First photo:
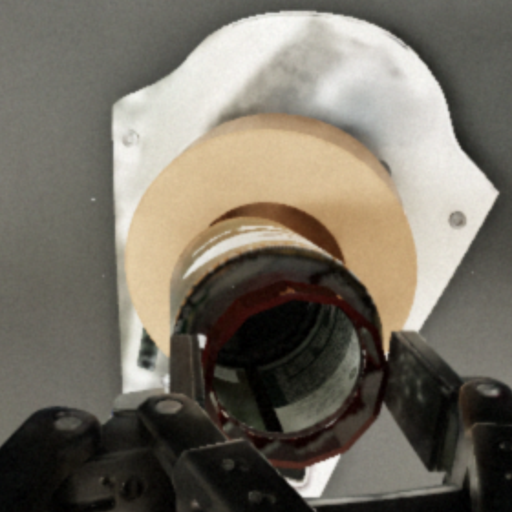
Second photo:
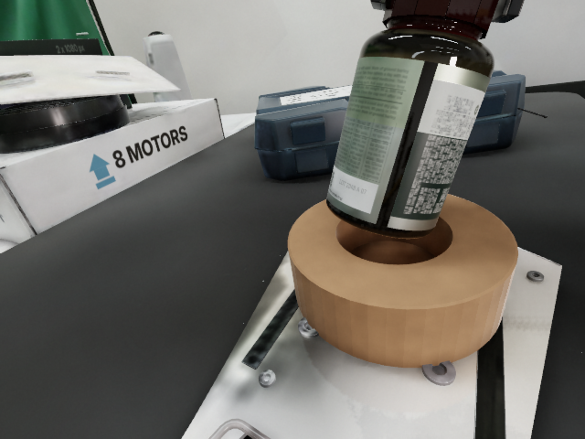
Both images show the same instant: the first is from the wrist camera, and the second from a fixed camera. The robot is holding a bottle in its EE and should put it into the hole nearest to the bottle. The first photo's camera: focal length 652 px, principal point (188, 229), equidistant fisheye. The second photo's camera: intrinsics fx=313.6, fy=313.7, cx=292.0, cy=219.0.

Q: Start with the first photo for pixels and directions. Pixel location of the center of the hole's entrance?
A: (267, 277)
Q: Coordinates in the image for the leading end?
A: (245, 290)
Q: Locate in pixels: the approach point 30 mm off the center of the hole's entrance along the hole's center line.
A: (259, 307)
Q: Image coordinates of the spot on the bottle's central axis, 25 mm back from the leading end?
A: (253, 304)
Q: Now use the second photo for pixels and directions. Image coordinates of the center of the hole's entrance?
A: (391, 230)
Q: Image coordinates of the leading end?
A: (376, 217)
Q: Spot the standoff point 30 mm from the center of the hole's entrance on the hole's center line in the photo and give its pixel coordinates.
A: (392, 185)
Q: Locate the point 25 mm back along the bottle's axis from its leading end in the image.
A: (388, 177)
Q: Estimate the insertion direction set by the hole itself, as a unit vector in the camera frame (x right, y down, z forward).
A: [0.13, 0.86, 0.49]
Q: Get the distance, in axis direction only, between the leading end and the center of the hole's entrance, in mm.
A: 9.9 mm
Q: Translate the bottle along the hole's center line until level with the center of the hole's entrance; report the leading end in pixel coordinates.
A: (376, 231)
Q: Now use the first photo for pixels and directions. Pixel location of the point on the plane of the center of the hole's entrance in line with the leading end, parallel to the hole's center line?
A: (248, 281)
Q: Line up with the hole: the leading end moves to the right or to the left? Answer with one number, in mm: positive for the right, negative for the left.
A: 7.6
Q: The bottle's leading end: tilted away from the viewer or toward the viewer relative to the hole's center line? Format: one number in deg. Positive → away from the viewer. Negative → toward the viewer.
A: 16
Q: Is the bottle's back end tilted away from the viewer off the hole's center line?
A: no
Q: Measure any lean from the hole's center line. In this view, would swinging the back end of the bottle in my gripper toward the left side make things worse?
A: No
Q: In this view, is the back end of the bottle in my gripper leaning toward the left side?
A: No
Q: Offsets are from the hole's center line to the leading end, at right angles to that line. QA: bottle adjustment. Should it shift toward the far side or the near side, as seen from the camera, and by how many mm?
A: Near side, 4.5 mm
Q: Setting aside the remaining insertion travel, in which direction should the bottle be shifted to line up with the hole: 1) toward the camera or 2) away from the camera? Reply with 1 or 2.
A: 1
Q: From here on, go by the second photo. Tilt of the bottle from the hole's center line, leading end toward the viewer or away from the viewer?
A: toward
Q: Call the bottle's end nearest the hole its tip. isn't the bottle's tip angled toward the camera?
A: yes
